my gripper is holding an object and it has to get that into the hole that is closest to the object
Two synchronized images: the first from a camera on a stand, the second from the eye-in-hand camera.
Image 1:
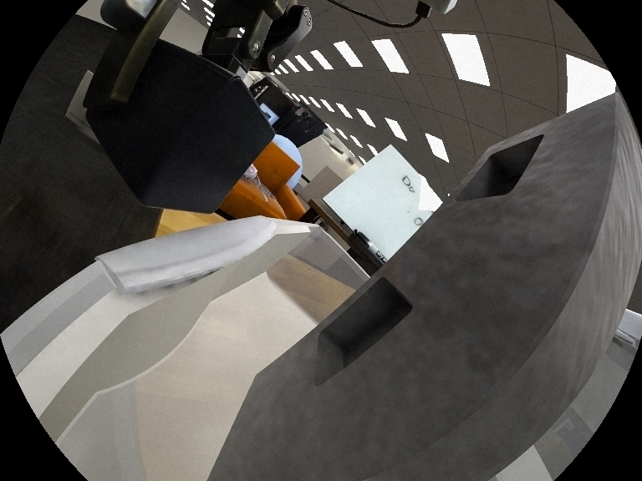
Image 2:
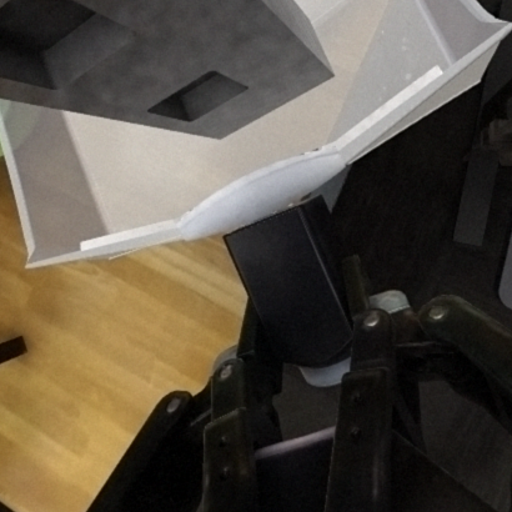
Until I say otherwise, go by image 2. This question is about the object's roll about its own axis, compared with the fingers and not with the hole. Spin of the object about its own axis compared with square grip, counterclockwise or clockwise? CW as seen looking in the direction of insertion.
counterclockwise
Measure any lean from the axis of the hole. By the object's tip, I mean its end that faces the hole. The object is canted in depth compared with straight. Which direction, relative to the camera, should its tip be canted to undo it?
Away from the camera
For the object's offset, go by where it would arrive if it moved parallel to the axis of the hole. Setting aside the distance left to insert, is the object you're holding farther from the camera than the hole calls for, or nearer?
Nearer
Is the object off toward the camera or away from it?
toward
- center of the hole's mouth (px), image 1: (355,324)
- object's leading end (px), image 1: (219,160)
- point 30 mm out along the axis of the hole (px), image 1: (290,261)
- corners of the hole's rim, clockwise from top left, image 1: (318,333), (382,275), (416,306), (314,389)
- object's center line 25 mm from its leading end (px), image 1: (174,120)
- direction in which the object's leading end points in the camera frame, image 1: [0.76, 0.65, -0.02]
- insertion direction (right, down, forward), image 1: [0.70, 0.71, 0.03]
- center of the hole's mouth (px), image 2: (200,99)
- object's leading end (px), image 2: (274,213)
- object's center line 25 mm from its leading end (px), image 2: (297,270)
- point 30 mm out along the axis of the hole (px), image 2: (225,158)
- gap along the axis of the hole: 62.4 mm
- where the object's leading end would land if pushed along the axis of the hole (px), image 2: (217,79)
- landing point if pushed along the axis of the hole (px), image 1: (384,327)
